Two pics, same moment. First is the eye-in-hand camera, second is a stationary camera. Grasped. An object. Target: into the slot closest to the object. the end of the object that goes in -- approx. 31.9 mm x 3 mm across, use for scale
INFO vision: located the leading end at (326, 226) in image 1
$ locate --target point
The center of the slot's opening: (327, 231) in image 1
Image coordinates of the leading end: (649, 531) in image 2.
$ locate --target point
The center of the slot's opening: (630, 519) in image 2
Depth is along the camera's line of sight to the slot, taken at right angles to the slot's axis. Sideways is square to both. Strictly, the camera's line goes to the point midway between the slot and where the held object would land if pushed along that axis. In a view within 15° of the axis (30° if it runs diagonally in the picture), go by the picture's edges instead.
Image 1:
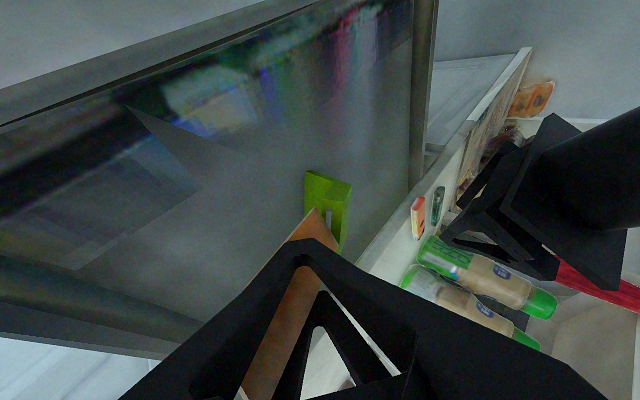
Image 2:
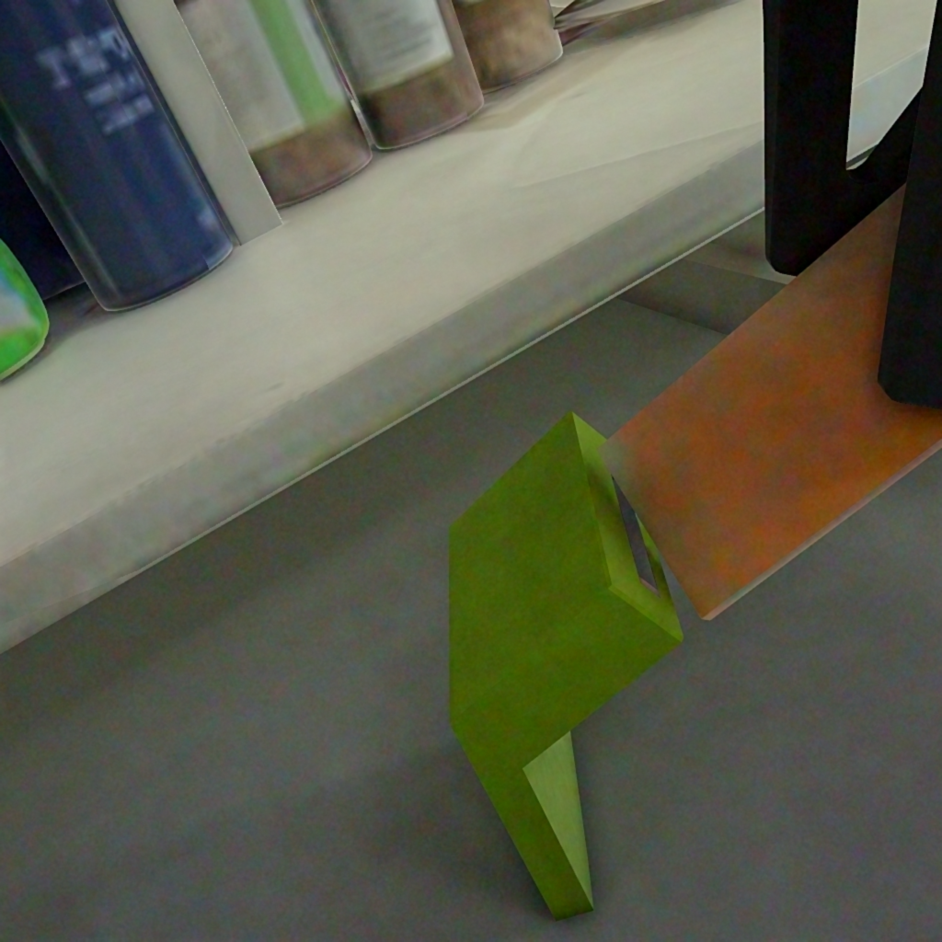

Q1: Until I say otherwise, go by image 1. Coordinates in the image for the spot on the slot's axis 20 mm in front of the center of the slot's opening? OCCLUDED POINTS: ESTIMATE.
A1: (318, 249)
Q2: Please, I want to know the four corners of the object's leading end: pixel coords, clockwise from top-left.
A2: (312, 207), (316, 206), (339, 244), (335, 245)
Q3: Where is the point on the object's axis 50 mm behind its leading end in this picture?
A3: (292, 282)
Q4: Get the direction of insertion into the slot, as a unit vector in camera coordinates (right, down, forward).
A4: [0.31, -0.41, 0.86]
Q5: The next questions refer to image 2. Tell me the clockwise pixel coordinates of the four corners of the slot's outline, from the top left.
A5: (607, 459), (622, 471), (657, 590), (639, 576)
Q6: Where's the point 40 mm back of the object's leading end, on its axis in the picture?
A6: (870, 354)
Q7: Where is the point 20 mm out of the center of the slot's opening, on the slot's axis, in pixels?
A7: (727, 433)
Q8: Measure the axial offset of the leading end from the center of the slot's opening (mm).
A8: 2.1 mm
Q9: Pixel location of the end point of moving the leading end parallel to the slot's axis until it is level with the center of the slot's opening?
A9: (639, 540)
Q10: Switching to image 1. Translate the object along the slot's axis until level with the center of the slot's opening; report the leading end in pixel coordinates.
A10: (327, 225)
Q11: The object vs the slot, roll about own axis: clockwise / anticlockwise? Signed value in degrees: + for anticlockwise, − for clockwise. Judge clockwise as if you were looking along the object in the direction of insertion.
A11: 34
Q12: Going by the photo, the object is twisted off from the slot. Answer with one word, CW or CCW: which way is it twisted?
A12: CCW
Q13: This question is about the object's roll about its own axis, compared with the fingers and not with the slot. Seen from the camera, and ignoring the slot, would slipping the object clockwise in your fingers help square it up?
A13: Yes
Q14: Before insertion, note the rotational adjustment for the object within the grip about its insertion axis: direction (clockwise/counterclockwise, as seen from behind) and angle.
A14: Clockwise, 27°
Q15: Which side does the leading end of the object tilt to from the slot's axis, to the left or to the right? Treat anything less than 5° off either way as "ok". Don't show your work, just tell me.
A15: ok
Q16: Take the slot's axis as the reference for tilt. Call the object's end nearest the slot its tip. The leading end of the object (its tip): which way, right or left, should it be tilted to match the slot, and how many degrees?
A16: Left, 2°
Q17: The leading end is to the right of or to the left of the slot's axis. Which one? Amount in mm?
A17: Left, 2.5 mm
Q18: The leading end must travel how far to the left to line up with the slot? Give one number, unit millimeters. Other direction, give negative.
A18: -2.5
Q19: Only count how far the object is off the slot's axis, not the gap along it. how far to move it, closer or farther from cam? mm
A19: farther, 4.5 mm
